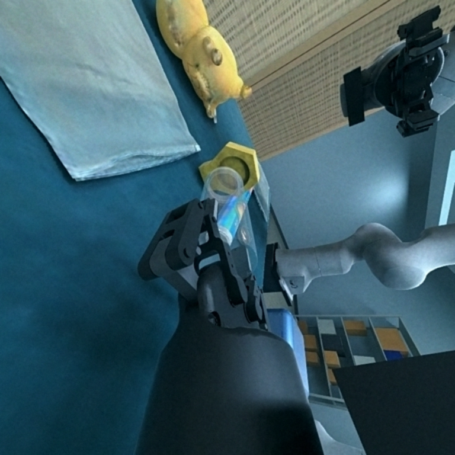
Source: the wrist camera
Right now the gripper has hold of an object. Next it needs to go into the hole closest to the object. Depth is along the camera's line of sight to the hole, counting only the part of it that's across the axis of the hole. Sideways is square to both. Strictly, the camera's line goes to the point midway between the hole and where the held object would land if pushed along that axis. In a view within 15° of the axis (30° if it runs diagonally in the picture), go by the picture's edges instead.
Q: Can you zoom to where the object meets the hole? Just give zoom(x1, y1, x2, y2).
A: zoom(150, 140, 270, 260)
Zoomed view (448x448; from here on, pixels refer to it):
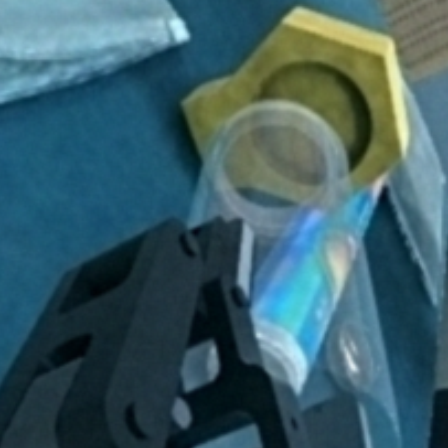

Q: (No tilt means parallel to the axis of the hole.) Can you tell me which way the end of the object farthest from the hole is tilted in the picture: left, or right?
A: Right

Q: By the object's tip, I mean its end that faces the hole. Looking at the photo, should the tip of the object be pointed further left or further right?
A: It should be pointed further right.

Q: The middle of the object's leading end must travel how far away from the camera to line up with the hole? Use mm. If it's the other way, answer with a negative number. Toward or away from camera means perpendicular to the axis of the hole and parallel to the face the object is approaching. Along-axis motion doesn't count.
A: -19.9

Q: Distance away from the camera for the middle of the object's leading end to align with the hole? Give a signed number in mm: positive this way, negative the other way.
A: -19.9

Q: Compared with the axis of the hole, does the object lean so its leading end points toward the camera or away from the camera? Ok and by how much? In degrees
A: away, 8 degrees

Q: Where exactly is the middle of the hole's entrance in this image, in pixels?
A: [309, 126]

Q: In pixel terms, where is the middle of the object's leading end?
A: [276, 158]

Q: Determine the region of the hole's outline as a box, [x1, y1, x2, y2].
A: [248, 60, 371, 185]

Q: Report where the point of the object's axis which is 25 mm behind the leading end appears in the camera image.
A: [275, 179]

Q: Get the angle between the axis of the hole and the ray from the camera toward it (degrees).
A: 23 degrees

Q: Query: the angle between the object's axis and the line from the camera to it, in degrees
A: 22 degrees

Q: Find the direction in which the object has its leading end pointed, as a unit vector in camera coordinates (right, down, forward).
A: [-0.01, -0.61, 0.79]

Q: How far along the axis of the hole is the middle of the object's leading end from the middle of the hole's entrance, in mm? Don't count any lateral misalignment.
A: Hard to tell at this size: roughly 0 to 11 mm. A closer look would help.

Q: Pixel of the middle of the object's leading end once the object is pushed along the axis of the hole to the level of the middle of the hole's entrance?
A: [279, 152]

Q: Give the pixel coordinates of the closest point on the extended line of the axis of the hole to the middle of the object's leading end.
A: [306, 131]
